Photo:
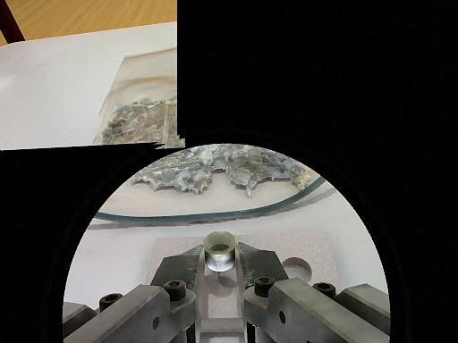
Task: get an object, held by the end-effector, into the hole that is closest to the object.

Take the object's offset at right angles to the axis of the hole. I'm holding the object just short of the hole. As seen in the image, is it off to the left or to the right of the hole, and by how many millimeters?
To the left, 3.6 mm
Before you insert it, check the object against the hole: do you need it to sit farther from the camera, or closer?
Farther
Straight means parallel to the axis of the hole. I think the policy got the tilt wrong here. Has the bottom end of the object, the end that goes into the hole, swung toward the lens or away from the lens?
toward
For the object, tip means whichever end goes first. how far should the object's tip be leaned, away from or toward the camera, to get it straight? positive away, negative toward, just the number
+11°
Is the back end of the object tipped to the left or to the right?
right
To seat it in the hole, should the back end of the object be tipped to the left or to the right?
left
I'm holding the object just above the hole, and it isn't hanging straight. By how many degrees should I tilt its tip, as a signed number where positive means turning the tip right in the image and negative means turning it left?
4°
